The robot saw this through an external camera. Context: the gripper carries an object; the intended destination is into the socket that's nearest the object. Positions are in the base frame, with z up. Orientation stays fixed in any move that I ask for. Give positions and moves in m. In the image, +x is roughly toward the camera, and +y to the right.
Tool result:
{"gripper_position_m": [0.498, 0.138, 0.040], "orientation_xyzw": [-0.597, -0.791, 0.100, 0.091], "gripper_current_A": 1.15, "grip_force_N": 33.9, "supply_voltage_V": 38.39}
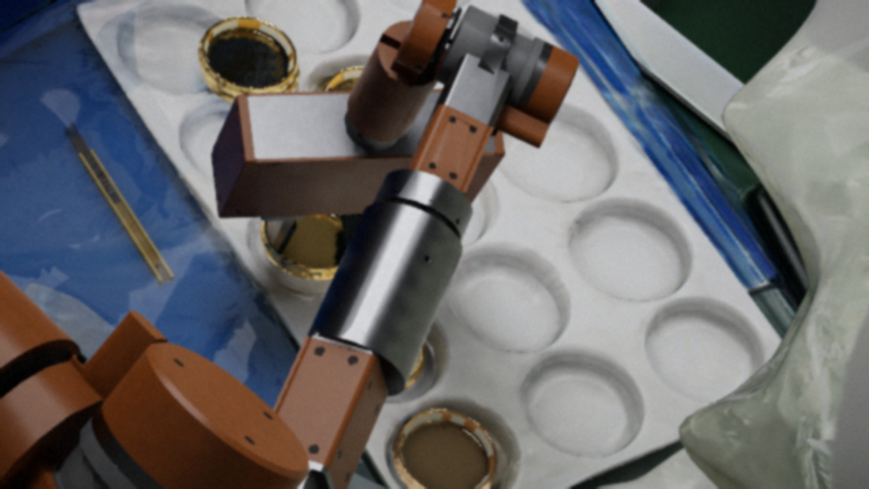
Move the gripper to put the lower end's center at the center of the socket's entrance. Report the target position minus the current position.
[-0.010, 0.001, -0.011]

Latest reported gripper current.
1.15 A
